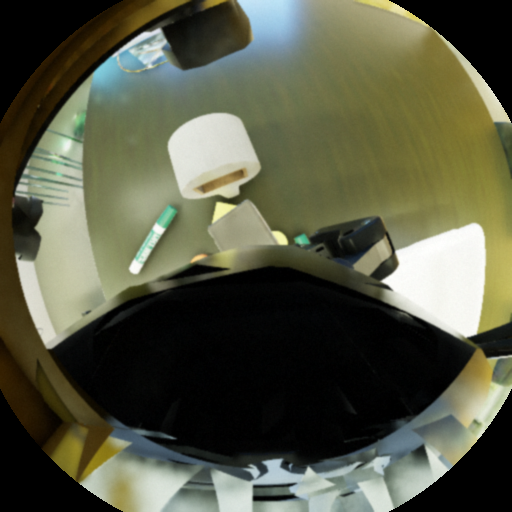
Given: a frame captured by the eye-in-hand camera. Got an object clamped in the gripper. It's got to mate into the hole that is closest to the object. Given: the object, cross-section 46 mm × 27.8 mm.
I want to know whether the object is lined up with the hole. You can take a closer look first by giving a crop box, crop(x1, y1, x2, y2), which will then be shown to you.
crop(150, 150, 290, 290)
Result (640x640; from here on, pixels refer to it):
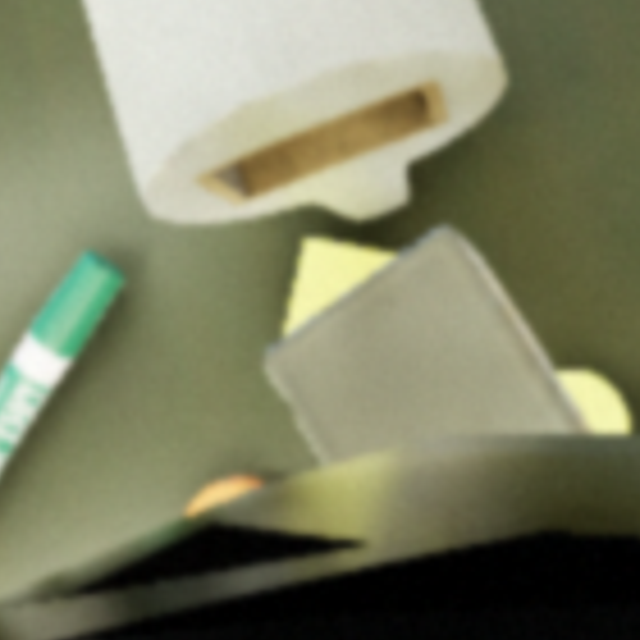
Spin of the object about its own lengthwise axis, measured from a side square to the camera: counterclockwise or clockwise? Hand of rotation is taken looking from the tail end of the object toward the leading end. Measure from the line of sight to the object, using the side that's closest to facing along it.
counterclockwise
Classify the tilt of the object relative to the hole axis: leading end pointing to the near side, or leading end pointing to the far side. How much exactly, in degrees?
far side, 10 degrees
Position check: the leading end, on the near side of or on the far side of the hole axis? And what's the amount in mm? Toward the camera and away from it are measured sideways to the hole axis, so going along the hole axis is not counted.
Unclear from this view: probably between 9.0 mm to the near side and 5.0 mm to the far side. I'd look again from closer, or from another side.
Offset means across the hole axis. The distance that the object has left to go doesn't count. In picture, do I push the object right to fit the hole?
Yes
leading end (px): (370, 298)
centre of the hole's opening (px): (327, 146)
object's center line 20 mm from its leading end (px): (420, 378)
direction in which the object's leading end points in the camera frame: [-0.53, -0.85, 0.06]
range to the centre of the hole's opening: 20.3 cm
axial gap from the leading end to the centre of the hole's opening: 36.1 mm
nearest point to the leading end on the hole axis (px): (382, 298)
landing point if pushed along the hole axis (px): (314, 142)
